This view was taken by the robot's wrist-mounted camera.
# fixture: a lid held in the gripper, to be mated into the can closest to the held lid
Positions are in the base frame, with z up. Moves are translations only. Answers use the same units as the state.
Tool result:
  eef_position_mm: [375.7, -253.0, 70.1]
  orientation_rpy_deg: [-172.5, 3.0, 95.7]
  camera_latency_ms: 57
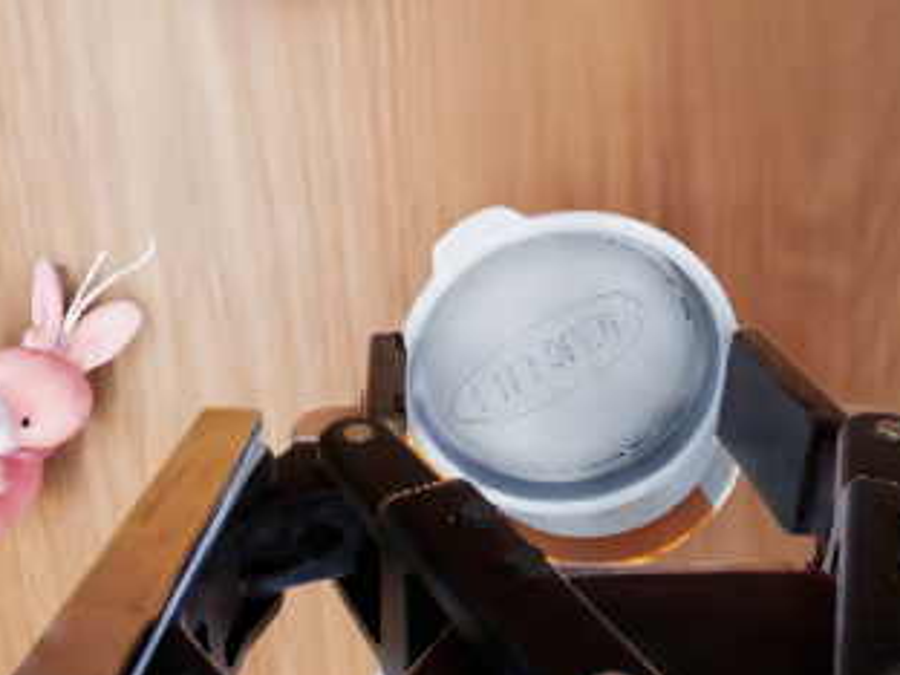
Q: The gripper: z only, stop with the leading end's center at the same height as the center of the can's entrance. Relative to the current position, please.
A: [0.0, 0.0, -8.7]

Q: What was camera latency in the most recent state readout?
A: 57 ms
